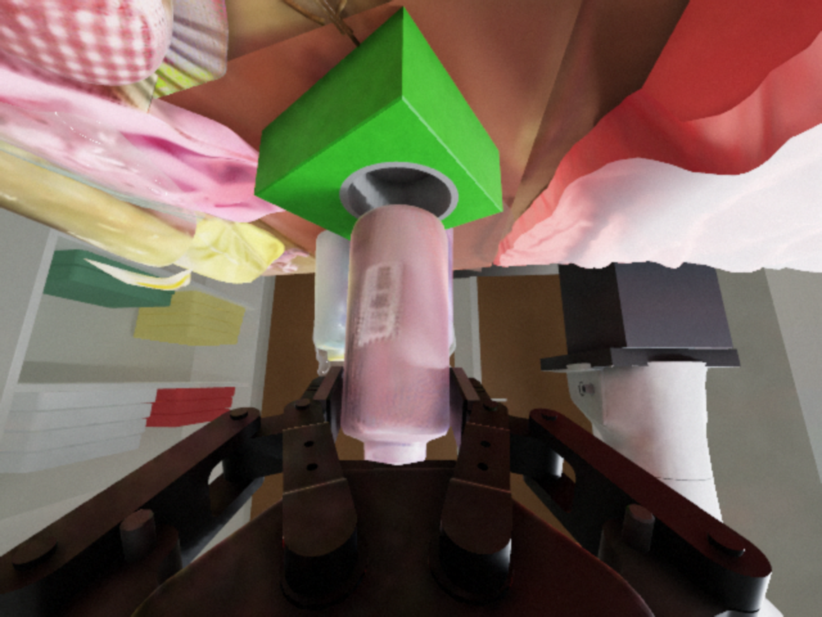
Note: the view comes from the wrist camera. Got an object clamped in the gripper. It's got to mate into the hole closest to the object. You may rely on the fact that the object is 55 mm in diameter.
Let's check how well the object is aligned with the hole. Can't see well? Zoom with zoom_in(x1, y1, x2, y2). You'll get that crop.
zoom_in(160, 70, 610, 520)
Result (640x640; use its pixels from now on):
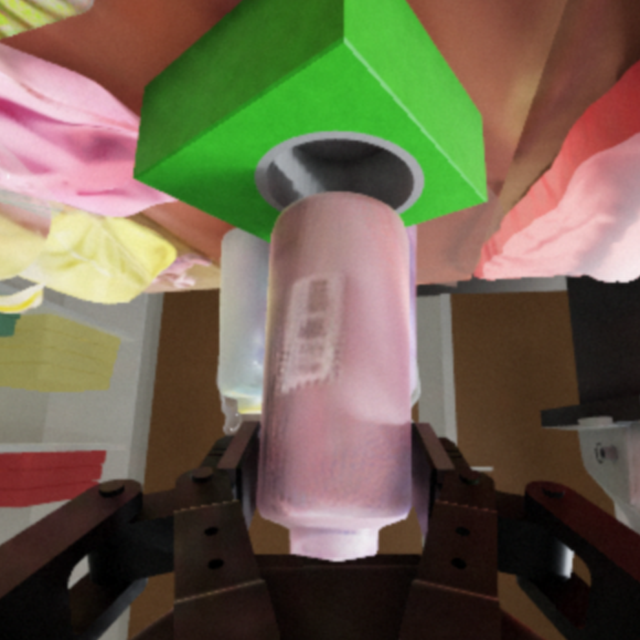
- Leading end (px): x=340, y=234
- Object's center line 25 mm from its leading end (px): x=339, y=287
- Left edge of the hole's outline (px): x=265, y=185
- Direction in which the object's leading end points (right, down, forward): [0.00, -0.92, 0.40]
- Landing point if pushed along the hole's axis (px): x=340, y=205
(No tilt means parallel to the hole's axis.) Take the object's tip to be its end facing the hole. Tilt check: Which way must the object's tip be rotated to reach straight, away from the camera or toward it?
The tip must be rotated 11° toward the camera.
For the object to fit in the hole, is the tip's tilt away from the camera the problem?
Yes
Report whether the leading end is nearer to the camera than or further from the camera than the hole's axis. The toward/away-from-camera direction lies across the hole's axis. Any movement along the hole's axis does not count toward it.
Further
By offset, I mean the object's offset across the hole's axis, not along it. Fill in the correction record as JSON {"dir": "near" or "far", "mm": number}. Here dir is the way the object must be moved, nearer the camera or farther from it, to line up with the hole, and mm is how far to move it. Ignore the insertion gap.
{"dir": "near", "mm": 13}
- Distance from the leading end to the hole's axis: 13 mm
